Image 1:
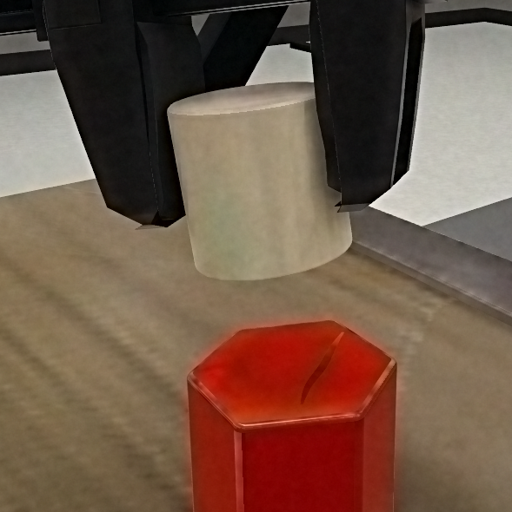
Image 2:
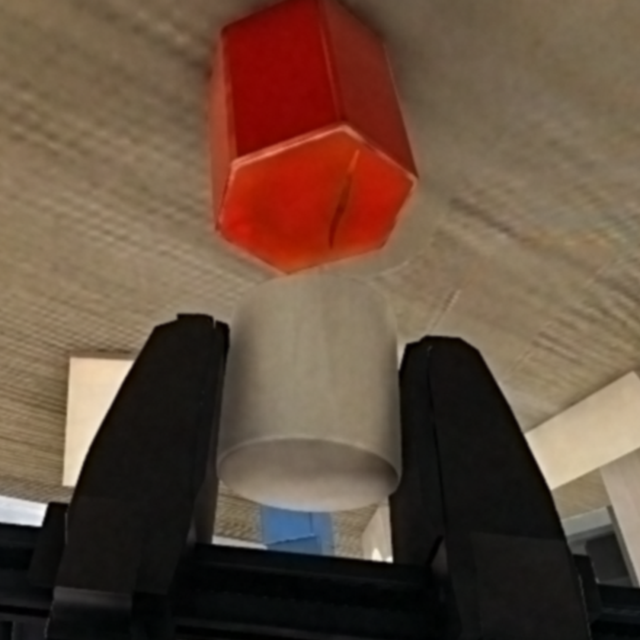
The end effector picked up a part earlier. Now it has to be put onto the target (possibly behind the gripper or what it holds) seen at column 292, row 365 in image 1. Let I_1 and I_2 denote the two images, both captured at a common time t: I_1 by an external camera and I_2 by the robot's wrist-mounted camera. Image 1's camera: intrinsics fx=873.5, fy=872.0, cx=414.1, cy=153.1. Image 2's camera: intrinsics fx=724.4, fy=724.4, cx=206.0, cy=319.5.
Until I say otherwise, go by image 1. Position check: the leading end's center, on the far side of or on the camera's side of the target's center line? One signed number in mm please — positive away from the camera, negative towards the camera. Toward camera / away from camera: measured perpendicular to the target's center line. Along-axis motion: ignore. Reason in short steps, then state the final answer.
Image 1: leading end at [275, 251], target at [292, 365]
Image 2: leading end at [312, 322], target at [312, 209]
Let g be the gap along the axis, d the offset away from image 1's camera, and s the offset to the right in image 1
s ≈ -3.0 mm
In image 1 it looks 21.0 mm out along the axis: 0.86 g + 0.5 d = 21.0
In image 2 it looks 19.9 mm out along the axis: 0.76 g - 0.65 d - 0.06 s = 19.9
Solving: g = 25.0 mm, d = -1.1 mm
So: -1.1
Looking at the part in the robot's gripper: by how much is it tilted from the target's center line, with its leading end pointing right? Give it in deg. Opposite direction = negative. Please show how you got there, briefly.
Leading end at [275, 251]
30 mm back along its center line: [249, 94]
If it were straight, that would be at [272, 95]
The difference has a component of 22.6 px left
At about 5.69 px/mm, that's 22.6 / 5.69 = 4.0 mm
Its tail end leans asin(4.0 / 30) = 8° that way, so its leading end points right
So: 8
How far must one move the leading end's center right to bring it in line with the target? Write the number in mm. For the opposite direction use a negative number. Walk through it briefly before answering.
Leading end at [275, 251], target at [292, 365]
Gap along the axis ≈ 25.0 mm
Pushed straight on, it lands at [277, 370]
Its miss has a component of 15.6 px left
Scale that way ≈ 5.15 px/mm
Offset = 15.6 / 5.15 = 3.0 mm
So: 3.0
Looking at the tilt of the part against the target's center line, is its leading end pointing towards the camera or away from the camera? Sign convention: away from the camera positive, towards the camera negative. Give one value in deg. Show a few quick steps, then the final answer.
Leading end at [275, 251]
30 mm back along its center line: [249, 94]
If it were straight, that would be at [272, 95]
The difference has a component of 2.7 px away from the camera
At about 1.25 px/mm, that's 2.7 / 1.25 = 2.2 mm
Its tail end leans asin(2.2 / 30) = 4° that way, so its leading end points towards the camera
So: -4
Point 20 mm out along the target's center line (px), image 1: [291, 272]
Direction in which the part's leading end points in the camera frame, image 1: [0.11, 0.97, 0.23]
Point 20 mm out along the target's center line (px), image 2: [324, 293]
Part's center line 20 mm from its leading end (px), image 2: [308, 422]
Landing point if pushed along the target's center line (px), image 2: [298, 217]
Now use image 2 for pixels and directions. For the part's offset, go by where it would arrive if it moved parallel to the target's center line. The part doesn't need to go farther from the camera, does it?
No, it doesn't.
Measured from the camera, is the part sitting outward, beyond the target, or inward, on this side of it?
Outward
